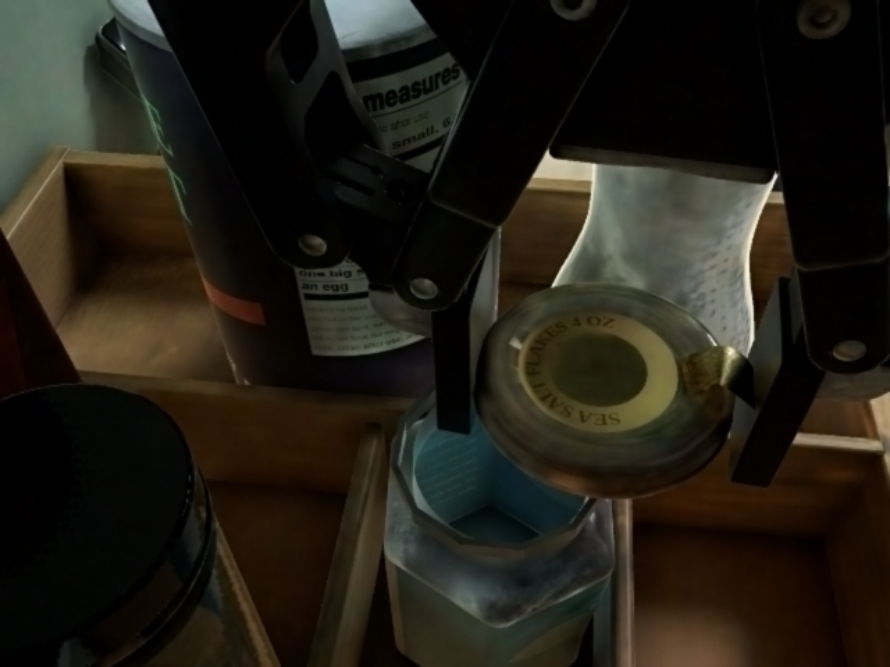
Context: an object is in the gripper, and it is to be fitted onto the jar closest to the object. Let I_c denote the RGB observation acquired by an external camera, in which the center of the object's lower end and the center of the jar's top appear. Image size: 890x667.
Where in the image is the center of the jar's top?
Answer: (500, 450)
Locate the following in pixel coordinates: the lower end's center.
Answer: (600, 390)
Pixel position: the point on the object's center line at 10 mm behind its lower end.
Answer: (606, 356)
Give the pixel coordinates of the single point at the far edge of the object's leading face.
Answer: (607, 300)
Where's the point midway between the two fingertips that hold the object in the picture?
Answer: (602, 430)
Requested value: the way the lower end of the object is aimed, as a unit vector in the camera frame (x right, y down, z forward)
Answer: [0.02, 0.68, 0.73]
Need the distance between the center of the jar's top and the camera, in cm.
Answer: 17.5 cm
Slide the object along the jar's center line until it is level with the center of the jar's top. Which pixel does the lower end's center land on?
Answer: (593, 425)
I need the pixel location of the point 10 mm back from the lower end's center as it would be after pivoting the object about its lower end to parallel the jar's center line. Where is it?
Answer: (606, 357)
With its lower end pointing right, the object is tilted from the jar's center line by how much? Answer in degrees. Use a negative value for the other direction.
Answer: +0.2
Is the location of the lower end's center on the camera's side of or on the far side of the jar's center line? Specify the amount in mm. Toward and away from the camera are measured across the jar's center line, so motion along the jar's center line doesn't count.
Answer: Far side, 9 mm
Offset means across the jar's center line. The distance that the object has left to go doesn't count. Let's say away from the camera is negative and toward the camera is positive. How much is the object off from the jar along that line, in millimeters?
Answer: -9 mm
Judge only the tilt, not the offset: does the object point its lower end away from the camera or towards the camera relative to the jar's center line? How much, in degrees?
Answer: Towards, 1.2°
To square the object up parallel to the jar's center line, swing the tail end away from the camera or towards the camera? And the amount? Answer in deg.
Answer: Towards, 1.2°
